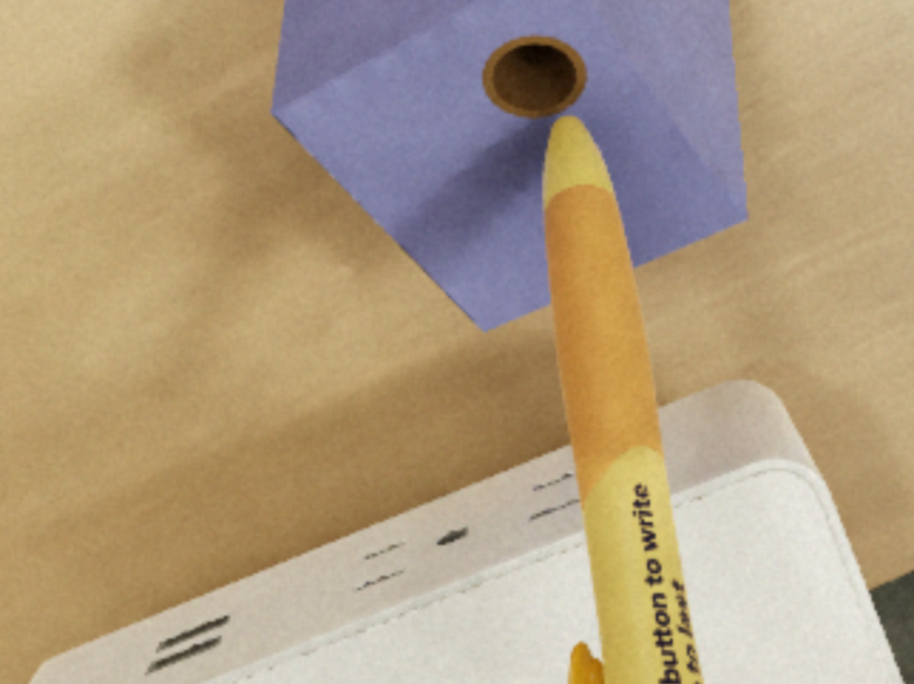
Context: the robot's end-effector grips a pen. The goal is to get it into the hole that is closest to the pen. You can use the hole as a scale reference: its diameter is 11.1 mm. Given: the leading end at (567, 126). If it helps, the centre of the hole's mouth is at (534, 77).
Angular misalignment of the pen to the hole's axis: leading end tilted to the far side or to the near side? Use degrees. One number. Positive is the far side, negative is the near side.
1
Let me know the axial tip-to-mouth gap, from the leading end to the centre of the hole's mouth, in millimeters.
3.1
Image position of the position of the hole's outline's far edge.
(534, 110)
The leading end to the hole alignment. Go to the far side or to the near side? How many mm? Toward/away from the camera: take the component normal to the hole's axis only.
5.7 mm to the near side
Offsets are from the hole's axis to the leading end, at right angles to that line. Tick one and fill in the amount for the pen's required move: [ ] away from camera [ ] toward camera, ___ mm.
Toward camera, 5.7 mm
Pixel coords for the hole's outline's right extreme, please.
(576, 76)
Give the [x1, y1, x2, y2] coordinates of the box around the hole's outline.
[492, 44, 576, 110]
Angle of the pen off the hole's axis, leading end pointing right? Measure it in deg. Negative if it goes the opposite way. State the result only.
-5
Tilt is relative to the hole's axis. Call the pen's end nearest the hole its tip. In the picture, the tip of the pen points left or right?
left
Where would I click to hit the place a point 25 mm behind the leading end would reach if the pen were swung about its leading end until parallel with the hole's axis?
(568, 264)
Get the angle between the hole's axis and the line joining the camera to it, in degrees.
40
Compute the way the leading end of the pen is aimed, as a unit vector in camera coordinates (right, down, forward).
[-0.05, -0.82, 0.57]
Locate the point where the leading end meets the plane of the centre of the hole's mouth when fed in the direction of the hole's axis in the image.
(567, 110)
